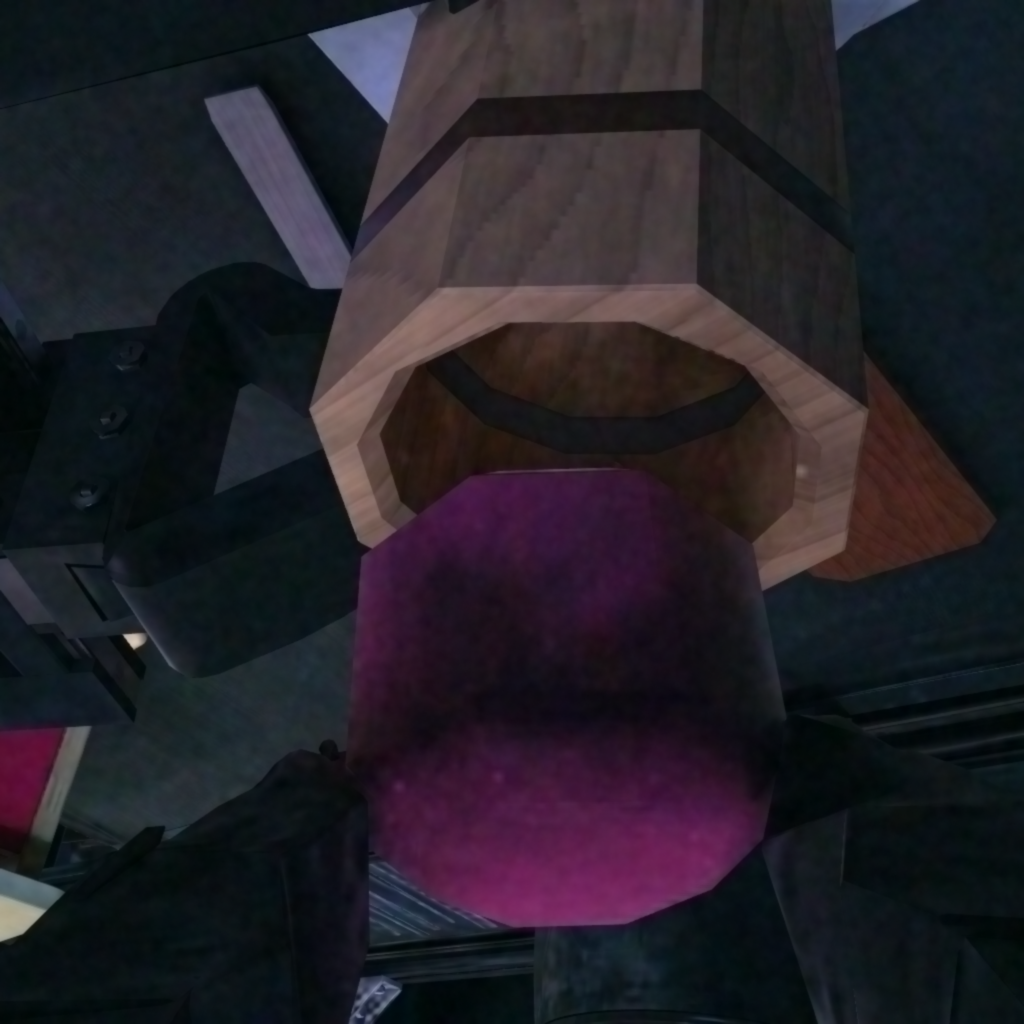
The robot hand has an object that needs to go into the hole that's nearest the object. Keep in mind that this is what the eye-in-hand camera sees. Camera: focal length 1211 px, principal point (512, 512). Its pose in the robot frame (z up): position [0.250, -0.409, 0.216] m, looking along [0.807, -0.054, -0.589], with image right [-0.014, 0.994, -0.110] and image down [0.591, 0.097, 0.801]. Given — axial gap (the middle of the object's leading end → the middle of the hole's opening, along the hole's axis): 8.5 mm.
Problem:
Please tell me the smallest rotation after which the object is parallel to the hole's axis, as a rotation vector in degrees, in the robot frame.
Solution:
[7, 4, 0]
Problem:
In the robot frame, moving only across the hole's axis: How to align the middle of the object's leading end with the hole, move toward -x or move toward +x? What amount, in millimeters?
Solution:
+x, 2.1 mm
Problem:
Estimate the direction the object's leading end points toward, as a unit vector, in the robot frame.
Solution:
[0.08, -0.13, -0.99]
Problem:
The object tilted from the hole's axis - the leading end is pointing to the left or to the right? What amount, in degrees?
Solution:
Left, 7 degrees
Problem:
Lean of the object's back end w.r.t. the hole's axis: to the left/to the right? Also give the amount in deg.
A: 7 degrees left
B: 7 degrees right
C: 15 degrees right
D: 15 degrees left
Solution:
B
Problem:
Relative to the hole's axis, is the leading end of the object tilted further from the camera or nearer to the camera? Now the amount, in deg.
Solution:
Further, 5 degrees
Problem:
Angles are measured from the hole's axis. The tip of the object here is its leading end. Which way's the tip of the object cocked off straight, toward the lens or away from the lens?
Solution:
Away
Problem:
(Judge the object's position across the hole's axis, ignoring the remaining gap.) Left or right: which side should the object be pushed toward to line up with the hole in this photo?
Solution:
right
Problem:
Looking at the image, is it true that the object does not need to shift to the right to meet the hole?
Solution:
No
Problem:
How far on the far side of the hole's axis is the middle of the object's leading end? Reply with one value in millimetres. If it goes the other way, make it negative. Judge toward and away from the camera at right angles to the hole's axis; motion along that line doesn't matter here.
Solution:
-2.1
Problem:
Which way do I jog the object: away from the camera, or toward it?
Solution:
away
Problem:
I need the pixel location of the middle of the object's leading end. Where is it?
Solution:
(554, 550)
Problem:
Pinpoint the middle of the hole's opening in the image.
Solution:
(587, 481)
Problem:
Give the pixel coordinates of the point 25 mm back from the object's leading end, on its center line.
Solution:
(571, 868)
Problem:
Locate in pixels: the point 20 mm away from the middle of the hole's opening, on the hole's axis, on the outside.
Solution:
(566, 704)
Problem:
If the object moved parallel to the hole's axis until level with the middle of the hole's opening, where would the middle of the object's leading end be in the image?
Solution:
(563, 462)
